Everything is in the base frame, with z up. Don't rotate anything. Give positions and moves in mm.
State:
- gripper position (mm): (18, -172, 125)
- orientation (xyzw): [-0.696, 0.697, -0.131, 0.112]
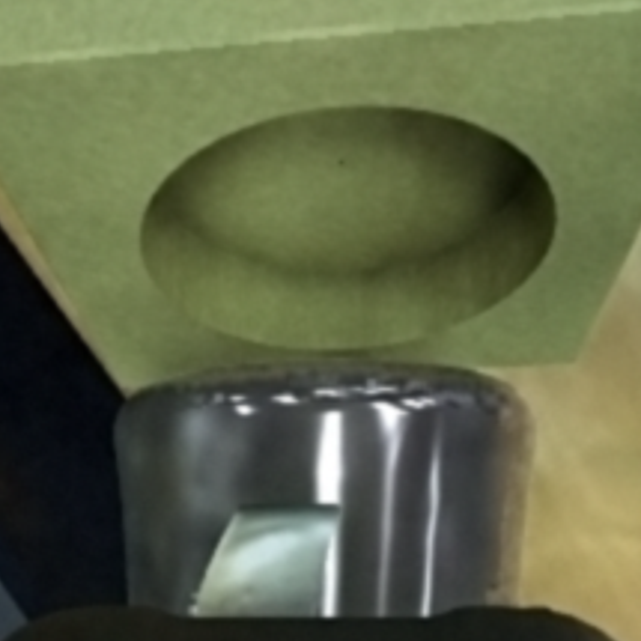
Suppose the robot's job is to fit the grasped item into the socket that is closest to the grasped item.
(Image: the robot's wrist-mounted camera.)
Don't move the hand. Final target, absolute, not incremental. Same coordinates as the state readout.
(18, -172, 125)
